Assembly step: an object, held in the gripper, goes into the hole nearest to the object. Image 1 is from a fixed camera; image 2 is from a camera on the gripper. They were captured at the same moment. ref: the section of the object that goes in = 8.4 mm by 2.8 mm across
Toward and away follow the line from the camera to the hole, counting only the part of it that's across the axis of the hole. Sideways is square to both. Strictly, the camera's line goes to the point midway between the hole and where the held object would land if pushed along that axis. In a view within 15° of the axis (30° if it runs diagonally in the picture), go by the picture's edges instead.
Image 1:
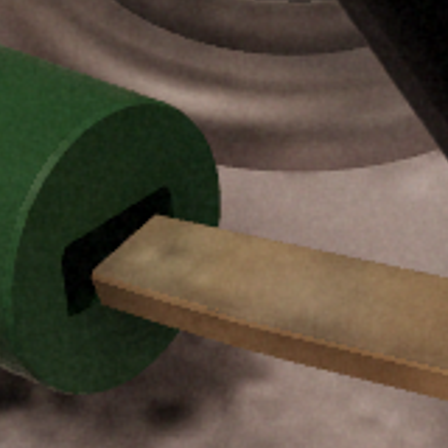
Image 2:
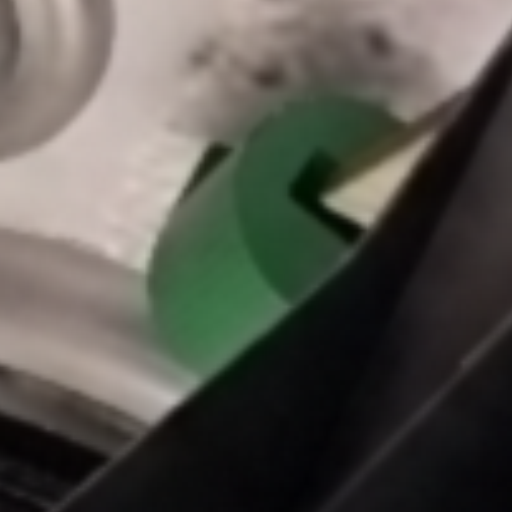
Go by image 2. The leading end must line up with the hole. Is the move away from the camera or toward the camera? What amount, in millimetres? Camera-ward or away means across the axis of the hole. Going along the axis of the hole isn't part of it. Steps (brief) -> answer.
Image 2: leading end at [362, 208], hole at [352, 210]
Image 1: leading end at [130, 258], hole at [119, 250]
Let g be the gap along the axis, d the offset away from image 2's camera, and s the offset downward in image 2
s ≈ 0.4 mm
In image 2 it looks 0.8 mm out along the axis: 0.53 g + 0.85 d = 0.8
In image 1 it looks 0.9 mm out along the axis: 0.78 g + 0.24 d - 0.58 s = 0.9
Solving: g = 1.4 mm, d = 0.0 mm
So: 0.0 mm
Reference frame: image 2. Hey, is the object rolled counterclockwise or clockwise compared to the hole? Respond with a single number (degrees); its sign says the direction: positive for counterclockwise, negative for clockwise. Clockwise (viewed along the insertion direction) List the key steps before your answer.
Across its leading end, its midline runs from [324, 186] to [400, 229]
Matched to the hole, that would run from [328, 180] to [396, 235]
So it's rolled about 10° counterclockwise
So: 10
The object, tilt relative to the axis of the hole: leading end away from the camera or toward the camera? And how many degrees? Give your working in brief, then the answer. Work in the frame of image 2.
If it were straight, the object would be seen about 32° from end-on
It's seen about 25° from end-on
Its tail end leans 32 - 25 = 7° toward the camera, so its leading end points away from the camera
So: 7° away
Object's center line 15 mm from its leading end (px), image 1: [286, 295]
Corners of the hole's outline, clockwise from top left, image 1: [59, 249], [170, 181], [177, 250], [68, 320]
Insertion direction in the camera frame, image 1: [-0.77, -0.30, 0.56]
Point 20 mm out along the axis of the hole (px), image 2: [467, 124]
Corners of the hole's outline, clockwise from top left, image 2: [317, 146], [417, 226], [388, 275], [284, 193]
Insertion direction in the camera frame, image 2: [-0.43, 0.43, 0.79]
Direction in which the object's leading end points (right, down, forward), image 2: [-0.37, 0.32, 0.87]
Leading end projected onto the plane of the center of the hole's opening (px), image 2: [355, 213]
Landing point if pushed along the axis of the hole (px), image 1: [116, 252]
